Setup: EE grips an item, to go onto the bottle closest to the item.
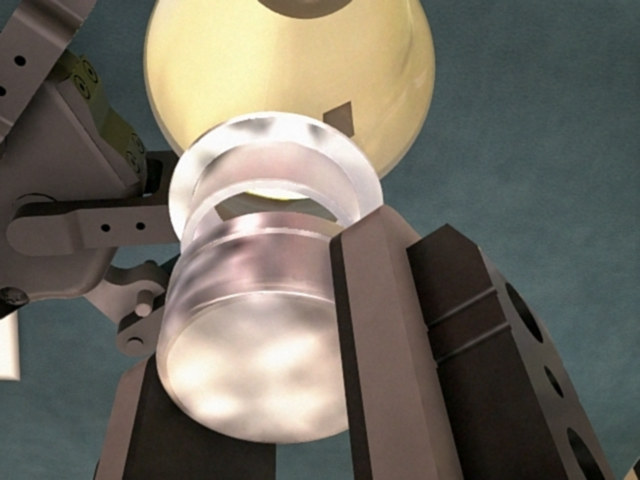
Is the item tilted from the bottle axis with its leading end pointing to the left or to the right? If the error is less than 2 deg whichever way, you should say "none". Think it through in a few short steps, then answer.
Leading end at (281, 300)
10 mm back along its center line: (278, 360)
If it were straight, that would be at (277, 359)
The difference has a component of 0.4 px to the right
At about 8.76 px/mm, that's 0.4 / 8.76 = 0.0 mm
Its rear end leans asin(0.0 / 10) = 0° that way
Answer: none
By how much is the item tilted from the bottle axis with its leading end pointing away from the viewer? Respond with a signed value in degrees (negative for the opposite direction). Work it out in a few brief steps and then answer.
Leading end at (281, 300)
10 mm back along its center line: (278, 360)
If it were straight, that would be at (277, 359)
The difference has a component of 1.5 px away from the viewer
At about 6.05 px/mm, that's 1.5 / 6.05 = 0.2 mm
Its rear end leans asin(0.2 / 10) = 1° that way, so its leading end points toward the viewer
Answer: -1
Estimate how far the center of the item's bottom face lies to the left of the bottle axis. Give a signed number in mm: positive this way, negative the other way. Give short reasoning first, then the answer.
Leading end at (281, 300), bottle at (271, 258)
Gap along the axis ≈ 7.6 mm
Pushed straight on, it lands at (283, 262)
Its miss has a component of 12.1 px to the right
Scale that way ≈ 7.36 px/mm
Offset = 12.1 / 7.36 = 1.6 mm
Answer: -1.6
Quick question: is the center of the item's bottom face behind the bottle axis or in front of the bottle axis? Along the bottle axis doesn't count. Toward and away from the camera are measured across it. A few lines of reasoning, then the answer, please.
Leading end at (281, 300), bottle at (271, 258)
Gap along the axis ≈ 7.6 mm
Pushed straight on, it lands at (283, 262)
Its miss has a component of 3.7 px away from the viewer
Scale that way ≈ 5.76 px/mm
Offset = 3.7 / 5.76 = 0.6 mm
Answer: Behind
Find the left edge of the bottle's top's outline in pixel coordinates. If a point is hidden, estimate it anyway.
(178, 251)
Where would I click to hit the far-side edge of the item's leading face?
(275, 372)
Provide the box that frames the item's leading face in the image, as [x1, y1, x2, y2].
[170, 210, 391, 373]
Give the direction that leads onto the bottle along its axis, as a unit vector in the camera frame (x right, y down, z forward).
[-0.01, -0.59, 0.80]
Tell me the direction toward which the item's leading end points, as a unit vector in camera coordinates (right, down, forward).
[-0.01, -0.61, 0.79]
